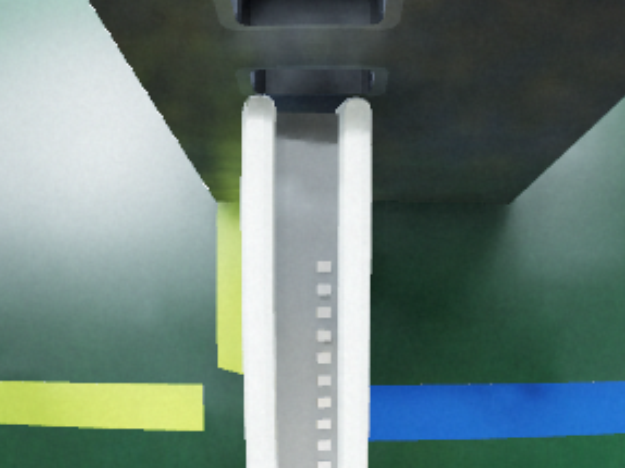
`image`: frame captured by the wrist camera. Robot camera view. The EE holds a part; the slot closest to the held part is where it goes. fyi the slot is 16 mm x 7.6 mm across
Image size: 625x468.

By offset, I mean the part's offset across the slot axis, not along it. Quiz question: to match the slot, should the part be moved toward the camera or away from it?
Away from it
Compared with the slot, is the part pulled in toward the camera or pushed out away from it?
Pulled in
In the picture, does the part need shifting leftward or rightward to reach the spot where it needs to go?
It needs shifting rightward.
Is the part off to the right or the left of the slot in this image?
The left
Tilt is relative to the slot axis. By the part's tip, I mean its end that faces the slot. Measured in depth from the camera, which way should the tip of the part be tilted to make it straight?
Away from the camera
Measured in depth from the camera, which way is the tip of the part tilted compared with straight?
Toward the camera
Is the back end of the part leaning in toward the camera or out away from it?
away
